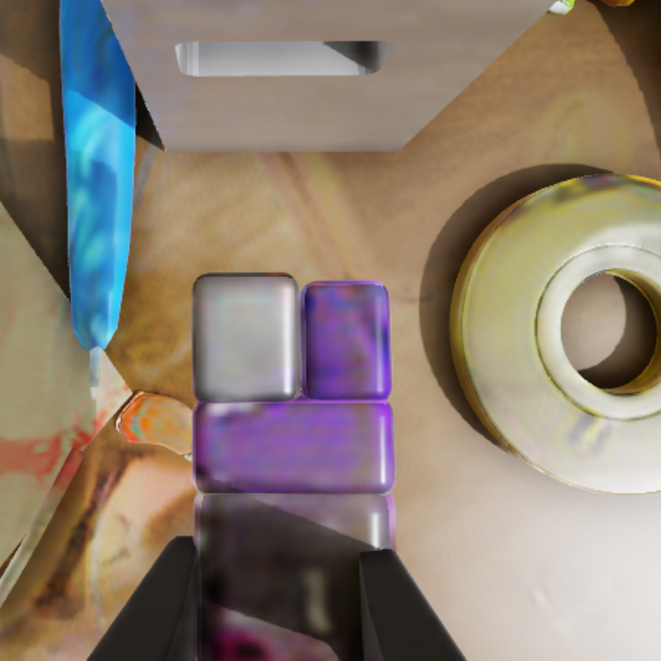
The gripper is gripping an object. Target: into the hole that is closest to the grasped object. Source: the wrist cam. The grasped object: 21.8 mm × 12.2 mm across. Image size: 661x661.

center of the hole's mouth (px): (282, 59)
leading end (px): (287, 272)
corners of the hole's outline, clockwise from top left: (173, 41), (397, 40), (376, 75), (181, 76)
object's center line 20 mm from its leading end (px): (290, 452)
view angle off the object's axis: 87.6°
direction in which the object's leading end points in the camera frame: [-0.01, -0.99, 0.13]
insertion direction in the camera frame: [0.00, -0.99, 0.12]
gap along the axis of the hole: 26 mm
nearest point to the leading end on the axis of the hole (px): (284, 273)

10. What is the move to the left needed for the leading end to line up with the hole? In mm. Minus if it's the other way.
0

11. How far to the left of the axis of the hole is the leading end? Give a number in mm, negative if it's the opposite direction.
0

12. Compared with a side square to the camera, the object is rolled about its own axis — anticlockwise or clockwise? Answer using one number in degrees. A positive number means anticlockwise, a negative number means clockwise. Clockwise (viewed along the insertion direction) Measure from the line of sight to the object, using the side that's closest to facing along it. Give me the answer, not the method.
0.0

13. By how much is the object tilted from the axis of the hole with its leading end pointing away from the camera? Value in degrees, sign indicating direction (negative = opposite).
0.3

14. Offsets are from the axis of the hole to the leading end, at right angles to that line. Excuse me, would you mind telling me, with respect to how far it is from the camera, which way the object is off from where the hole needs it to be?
Too near the camera

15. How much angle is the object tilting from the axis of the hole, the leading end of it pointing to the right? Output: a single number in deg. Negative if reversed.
-0.2

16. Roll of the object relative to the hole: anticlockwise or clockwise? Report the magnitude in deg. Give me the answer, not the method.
3.3° anticlockwise
